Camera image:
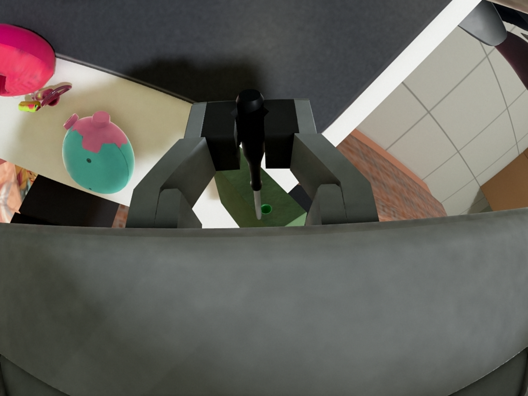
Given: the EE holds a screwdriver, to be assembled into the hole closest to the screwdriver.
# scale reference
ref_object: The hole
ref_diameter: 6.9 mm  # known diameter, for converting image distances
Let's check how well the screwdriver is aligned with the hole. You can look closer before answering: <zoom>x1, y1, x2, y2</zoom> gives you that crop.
<zoom>220, 160, 320, 260</zoom>
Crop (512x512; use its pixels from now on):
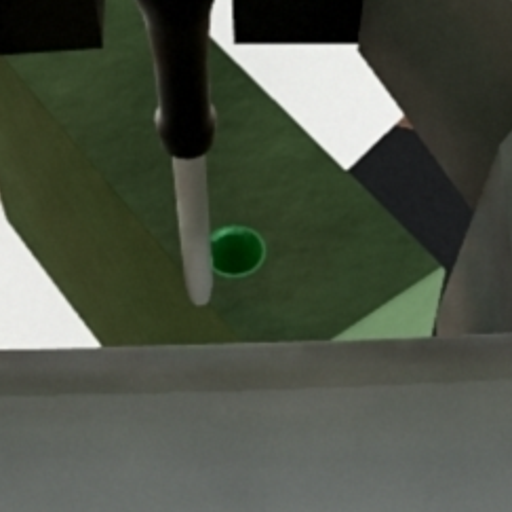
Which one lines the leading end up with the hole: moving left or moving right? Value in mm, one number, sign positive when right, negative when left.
4
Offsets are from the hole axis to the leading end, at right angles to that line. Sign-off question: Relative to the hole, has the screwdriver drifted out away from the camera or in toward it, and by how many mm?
In toward the camera, 7 mm
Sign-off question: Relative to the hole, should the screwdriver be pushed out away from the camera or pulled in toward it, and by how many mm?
Out away from the camera, 7 mm
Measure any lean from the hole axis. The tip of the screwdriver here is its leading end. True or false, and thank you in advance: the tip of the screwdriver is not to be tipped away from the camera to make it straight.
True
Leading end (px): (200, 302)
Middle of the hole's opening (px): (234, 250)
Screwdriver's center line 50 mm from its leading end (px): (179, 44)
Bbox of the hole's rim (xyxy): [206, 228, 262, 274]
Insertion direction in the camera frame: [0.02, 0.61, 0.79]
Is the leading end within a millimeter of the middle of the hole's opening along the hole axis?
Yes
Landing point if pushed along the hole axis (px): (200, 302)
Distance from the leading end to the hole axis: 8 mm
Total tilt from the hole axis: 8 degrees
